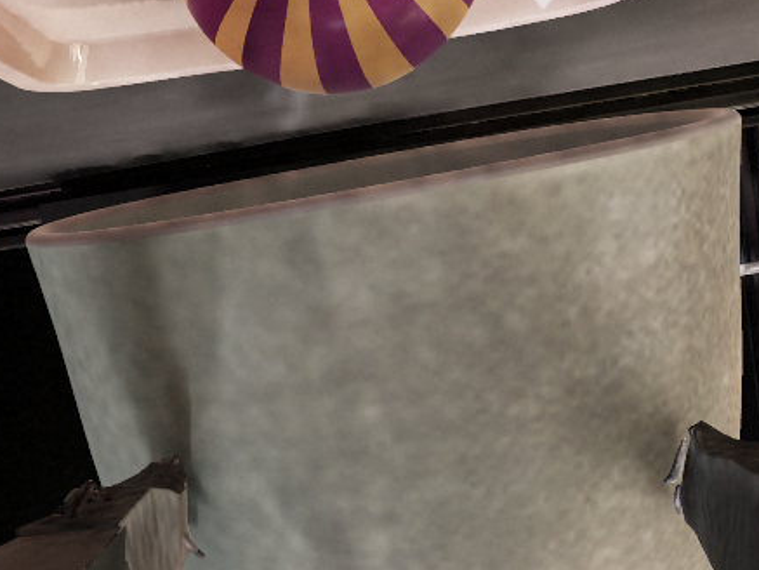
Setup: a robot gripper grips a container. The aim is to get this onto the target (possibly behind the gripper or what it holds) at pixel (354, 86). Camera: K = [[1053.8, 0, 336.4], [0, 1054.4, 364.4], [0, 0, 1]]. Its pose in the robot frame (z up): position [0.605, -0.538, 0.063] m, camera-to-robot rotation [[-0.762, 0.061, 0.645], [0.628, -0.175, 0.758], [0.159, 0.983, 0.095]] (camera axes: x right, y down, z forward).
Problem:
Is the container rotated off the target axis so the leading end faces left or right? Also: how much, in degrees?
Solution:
0 degrees

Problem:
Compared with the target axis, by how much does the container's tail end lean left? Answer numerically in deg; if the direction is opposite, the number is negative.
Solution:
0

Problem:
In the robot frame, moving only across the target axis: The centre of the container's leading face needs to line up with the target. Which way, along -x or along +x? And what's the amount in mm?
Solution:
+x, 1 mm

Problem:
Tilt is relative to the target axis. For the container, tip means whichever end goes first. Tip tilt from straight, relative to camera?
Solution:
7° toward the camera.

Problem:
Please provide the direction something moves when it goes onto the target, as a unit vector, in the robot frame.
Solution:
[0.00, 0.00, -1.00]

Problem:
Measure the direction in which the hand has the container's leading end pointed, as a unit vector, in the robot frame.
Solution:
[-0.07, -0.10, -0.99]

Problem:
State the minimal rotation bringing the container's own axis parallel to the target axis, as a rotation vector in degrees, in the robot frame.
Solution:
[5, -4, 0]

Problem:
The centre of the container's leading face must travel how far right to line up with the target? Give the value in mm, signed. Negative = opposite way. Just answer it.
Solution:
-2

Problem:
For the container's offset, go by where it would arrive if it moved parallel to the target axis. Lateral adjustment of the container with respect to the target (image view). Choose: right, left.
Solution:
Left

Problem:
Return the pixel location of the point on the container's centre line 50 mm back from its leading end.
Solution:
(417, 426)

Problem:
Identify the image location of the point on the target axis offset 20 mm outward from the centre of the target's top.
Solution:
(371, 197)

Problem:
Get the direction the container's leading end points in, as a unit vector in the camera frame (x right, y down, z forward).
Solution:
[-0.16, -0.96, -0.21]

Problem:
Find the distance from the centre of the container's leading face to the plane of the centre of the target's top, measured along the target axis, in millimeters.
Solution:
14 mm

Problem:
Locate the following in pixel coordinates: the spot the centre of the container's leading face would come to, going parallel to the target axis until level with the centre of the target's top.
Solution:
(364, 85)

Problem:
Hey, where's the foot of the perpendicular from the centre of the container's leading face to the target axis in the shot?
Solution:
(366, 164)
